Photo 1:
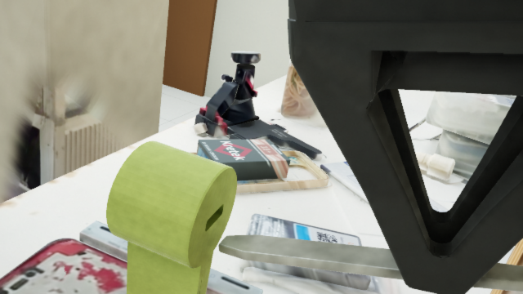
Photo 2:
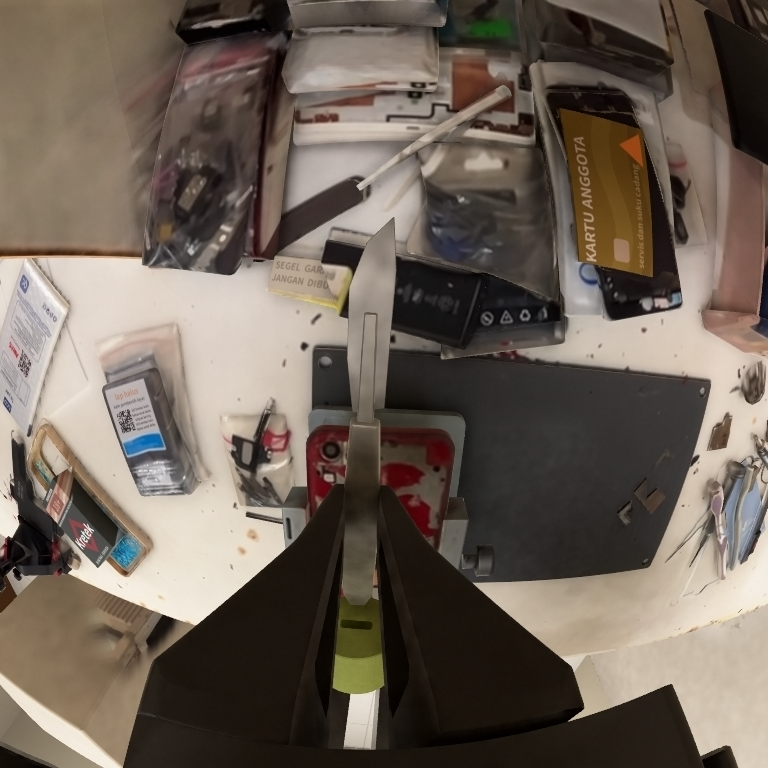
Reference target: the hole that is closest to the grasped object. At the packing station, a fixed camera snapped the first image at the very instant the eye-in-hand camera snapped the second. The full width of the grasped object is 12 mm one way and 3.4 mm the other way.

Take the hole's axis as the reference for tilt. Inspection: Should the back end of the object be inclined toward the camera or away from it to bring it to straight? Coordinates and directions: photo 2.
The back end should be inclined 18° away from the camera.

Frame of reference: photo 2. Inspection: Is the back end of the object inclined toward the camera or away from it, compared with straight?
The back end is inclined 18° toward the camera.

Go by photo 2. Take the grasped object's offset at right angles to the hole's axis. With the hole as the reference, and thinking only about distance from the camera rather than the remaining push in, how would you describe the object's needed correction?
Closer to the camera

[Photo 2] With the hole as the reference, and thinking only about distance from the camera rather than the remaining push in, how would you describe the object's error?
Further from the camera than the target

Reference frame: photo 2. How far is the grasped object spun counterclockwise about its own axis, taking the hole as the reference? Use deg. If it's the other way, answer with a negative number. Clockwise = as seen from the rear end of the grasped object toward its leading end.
0
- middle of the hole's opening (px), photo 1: (214, 217)
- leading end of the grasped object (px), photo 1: (222, 243)
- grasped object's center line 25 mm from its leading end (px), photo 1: (290, 251)
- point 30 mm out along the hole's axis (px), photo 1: (297, 249)
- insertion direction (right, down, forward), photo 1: [-0.92, -0.30, 0.25]
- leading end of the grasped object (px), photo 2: (357, 602)
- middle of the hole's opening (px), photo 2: (356, 624)
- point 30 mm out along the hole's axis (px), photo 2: (357, 574)
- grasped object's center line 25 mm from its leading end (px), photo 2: (358, 575)
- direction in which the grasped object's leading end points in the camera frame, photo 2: [-0.07, 0.84, 0.54]
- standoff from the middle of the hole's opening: 4.1 mm
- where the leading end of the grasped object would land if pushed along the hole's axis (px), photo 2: (357, 608)
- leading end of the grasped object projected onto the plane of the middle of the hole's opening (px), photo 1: (211, 239)
